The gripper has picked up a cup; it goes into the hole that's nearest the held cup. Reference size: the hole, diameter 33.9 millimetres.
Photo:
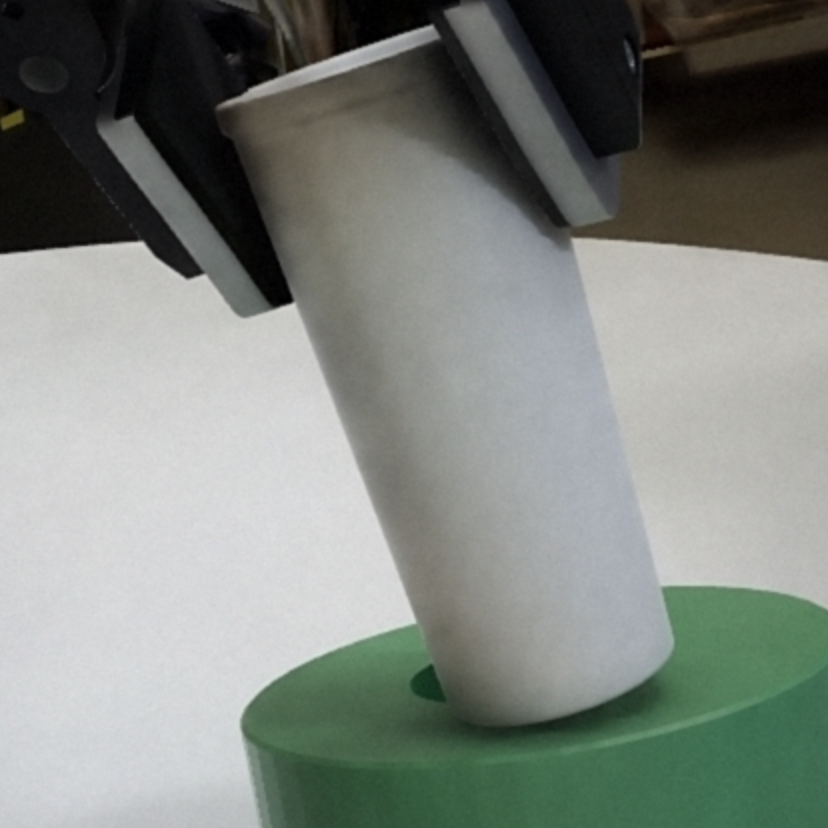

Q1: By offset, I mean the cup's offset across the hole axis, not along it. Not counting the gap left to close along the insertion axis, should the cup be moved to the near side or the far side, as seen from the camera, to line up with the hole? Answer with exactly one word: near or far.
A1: far

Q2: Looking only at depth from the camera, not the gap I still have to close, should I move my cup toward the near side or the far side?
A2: Toward the far side.

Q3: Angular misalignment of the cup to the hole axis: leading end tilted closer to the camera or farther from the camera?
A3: Farther

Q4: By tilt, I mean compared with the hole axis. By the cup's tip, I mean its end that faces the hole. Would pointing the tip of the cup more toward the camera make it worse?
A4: No
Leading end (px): (561, 675)
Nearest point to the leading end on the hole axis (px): (533, 640)
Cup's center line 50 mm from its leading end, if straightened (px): (495, 269)
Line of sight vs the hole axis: 76°
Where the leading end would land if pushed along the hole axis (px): (565, 701)
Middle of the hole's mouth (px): (537, 664)

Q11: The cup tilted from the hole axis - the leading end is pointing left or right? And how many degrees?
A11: Right, 8°

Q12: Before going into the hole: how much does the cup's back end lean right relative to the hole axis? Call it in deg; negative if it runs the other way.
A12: -8
